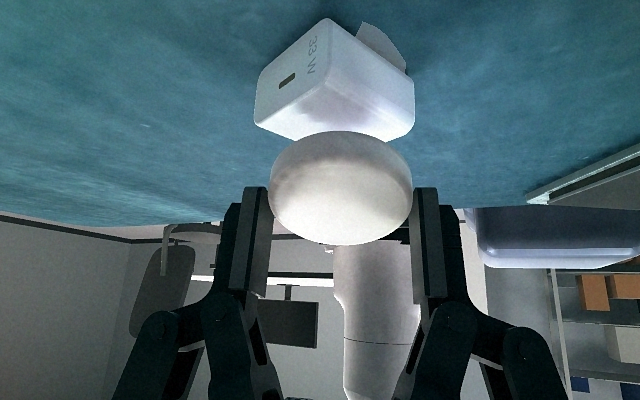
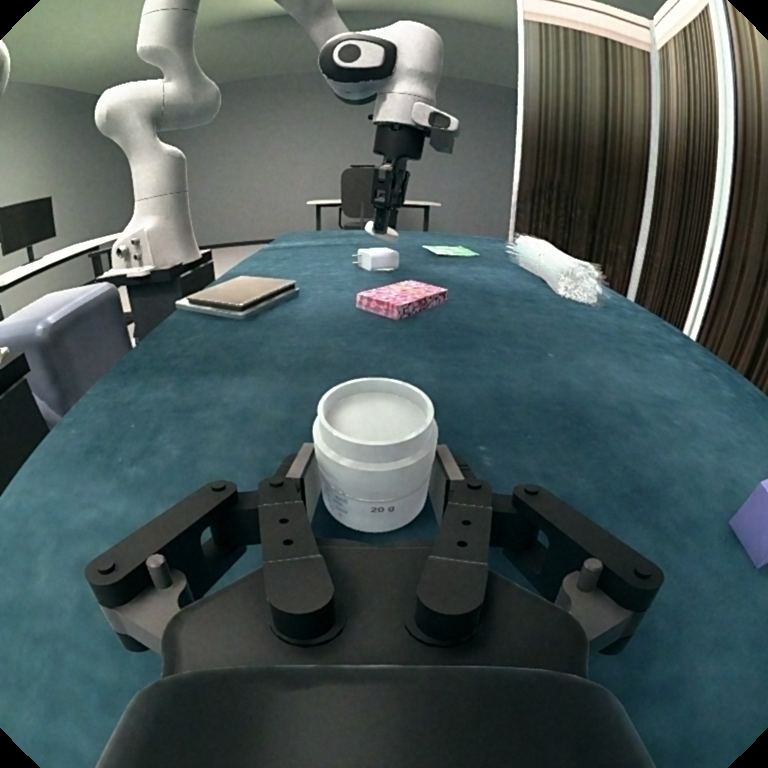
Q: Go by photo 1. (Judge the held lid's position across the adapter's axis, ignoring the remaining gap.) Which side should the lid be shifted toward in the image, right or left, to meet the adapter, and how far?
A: Left, 4 mm
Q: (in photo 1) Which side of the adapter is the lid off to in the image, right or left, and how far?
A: Right, 4 mm
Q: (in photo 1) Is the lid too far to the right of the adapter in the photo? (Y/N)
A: Y
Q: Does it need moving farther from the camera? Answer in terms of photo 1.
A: Yes.
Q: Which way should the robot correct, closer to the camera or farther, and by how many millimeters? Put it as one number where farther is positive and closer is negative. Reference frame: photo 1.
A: +5 mm
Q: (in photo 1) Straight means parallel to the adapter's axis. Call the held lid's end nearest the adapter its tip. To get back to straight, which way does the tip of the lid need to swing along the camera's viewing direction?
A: Toward the camera
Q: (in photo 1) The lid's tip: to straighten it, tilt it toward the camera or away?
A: Toward, by 24°.
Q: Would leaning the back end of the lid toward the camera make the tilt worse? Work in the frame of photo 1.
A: Yes
